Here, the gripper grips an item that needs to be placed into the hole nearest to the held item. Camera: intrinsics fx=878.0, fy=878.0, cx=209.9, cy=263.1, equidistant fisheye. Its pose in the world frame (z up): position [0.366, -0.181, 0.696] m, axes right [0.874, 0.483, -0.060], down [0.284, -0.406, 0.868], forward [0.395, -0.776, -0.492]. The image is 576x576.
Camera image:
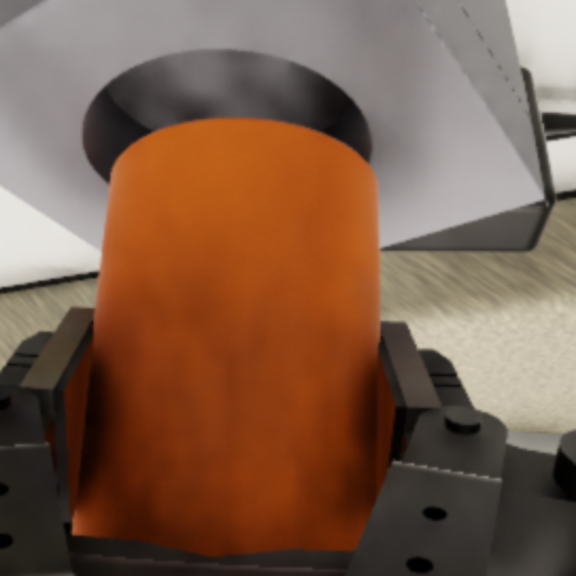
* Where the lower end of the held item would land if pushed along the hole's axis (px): [245, 161]
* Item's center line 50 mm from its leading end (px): [229, 462]
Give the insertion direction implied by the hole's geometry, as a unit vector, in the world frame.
[0.00, 0.00, -1.00]
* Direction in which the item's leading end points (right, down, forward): [0.06, -0.92, 0.39]
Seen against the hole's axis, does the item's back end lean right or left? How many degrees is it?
0°
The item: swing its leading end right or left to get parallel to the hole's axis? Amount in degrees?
0°
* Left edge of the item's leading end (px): [111, 180]
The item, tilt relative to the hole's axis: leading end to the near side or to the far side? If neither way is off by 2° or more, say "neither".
Near side
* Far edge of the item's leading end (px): [240, 242]
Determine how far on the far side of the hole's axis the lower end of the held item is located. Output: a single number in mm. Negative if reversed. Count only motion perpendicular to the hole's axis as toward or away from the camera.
3.4
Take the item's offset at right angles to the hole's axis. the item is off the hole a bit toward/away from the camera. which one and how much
away, 3.4 mm
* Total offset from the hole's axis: 5.0 mm
